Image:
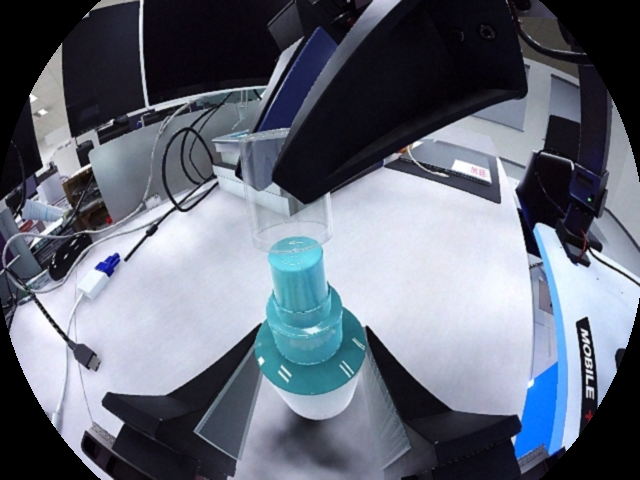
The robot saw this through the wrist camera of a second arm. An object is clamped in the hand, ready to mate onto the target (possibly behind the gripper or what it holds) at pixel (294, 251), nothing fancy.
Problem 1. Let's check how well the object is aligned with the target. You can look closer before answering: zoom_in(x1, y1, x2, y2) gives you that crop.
zoom_in(210, 90, 420, 300)
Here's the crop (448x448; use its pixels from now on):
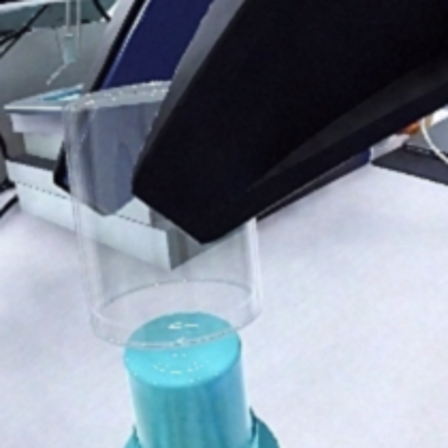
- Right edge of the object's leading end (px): [261, 298]
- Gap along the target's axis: 4 mm
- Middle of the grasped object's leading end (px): [175, 309]
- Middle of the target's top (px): [181, 343]
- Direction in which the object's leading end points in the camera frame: [0.07, 0.91, 0.40]
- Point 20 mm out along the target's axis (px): [162, 184]
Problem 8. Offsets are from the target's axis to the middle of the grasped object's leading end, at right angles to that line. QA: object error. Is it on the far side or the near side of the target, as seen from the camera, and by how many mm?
Far side, 2 mm
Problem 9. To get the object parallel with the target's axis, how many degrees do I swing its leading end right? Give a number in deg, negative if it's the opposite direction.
0
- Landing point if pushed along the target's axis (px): [179, 335]
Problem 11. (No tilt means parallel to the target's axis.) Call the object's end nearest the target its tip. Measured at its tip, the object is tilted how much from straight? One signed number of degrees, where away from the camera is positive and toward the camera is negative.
-12°
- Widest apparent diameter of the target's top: 120 px
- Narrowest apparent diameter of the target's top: 75 px
